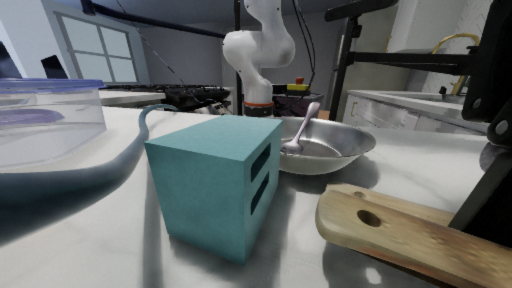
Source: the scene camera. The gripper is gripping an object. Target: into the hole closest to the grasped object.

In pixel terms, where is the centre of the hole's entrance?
(261, 190)
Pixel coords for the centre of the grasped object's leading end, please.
(316, 206)
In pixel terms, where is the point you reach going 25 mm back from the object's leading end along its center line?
(383, 232)
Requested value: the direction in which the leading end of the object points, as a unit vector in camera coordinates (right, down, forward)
[-0.88, -0.23, 0.41]
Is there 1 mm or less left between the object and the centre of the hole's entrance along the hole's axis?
No
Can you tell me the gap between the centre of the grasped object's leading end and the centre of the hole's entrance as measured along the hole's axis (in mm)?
26.0
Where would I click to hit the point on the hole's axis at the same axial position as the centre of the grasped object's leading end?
(317, 203)
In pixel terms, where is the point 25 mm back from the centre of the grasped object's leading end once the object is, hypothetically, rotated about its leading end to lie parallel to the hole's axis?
(382, 222)
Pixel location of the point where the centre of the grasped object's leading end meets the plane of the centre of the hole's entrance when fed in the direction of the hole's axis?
(261, 192)
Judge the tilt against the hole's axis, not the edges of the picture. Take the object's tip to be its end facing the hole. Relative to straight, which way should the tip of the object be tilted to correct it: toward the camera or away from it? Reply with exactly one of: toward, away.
toward
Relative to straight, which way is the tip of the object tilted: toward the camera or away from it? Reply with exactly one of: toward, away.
away
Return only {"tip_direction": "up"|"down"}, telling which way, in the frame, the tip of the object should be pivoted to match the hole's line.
{"tip_direction": "down"}
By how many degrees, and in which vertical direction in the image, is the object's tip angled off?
7° up
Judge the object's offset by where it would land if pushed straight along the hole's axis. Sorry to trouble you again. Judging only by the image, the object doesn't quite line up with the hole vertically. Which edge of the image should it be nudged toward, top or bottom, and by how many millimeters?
Top, 1.1 mm
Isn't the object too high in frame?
No
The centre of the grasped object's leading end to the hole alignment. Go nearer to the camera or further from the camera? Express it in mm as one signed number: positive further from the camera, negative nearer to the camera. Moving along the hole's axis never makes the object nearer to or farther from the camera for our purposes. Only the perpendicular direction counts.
-2.5
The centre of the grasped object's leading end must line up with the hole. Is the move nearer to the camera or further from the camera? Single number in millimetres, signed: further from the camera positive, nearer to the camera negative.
-2.5
